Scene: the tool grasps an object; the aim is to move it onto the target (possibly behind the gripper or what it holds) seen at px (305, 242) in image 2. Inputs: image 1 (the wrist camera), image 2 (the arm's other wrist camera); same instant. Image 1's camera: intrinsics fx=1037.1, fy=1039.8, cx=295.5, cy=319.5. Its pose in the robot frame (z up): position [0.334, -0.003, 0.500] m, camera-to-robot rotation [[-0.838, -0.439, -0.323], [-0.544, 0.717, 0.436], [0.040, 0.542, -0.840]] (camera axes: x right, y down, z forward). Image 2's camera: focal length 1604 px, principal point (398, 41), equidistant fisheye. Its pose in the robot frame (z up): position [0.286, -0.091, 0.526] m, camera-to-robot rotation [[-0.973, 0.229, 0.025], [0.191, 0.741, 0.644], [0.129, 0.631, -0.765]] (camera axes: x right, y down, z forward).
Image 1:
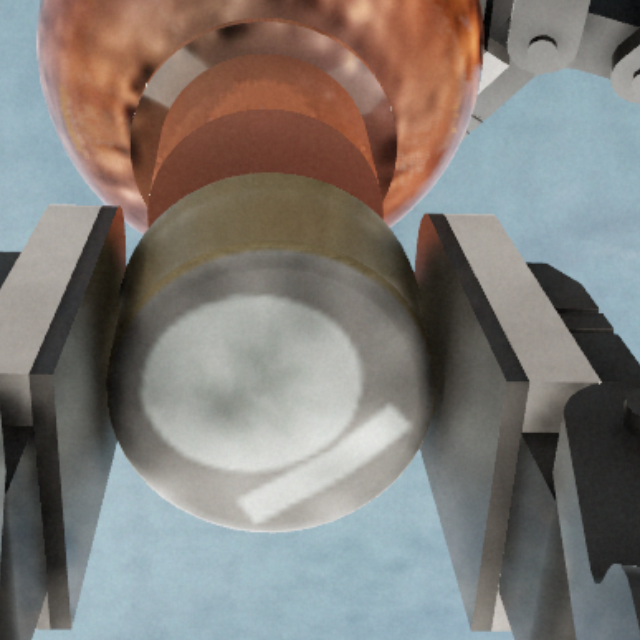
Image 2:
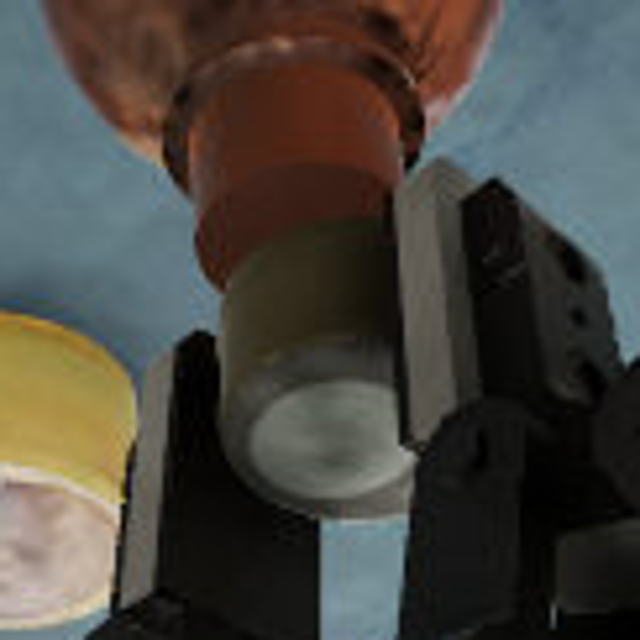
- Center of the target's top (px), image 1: (265, 220)
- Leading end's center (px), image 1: (269, 315)
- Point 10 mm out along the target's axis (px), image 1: (267, 267)
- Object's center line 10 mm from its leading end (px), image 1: (271, 360)
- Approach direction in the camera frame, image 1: [-0.04, -0.54, 0.84]
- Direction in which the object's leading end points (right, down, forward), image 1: [-0.04, -0.43, 0.90]
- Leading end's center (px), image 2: (356, 320)
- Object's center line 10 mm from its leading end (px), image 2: (358, 384)
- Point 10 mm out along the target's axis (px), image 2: (313, 308)
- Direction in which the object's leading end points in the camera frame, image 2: [-0.04, -0.56, 0.83]
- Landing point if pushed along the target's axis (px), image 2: (348, 266)
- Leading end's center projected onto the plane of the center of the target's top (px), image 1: (268, 275)

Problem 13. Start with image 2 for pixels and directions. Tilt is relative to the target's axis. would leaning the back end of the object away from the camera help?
yes

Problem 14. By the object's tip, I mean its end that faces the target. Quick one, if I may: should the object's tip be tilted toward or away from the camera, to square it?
Toward

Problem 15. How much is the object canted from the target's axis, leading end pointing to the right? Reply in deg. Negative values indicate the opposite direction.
4.7

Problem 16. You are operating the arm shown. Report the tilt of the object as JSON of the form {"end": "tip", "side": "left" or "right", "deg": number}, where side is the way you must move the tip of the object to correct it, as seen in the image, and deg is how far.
{"end": "tip", "side": "left", "deg": 4.7}

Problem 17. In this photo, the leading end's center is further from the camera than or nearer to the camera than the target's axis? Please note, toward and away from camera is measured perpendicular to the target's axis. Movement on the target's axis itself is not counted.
Further

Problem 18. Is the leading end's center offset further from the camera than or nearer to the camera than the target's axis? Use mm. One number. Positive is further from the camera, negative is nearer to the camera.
5
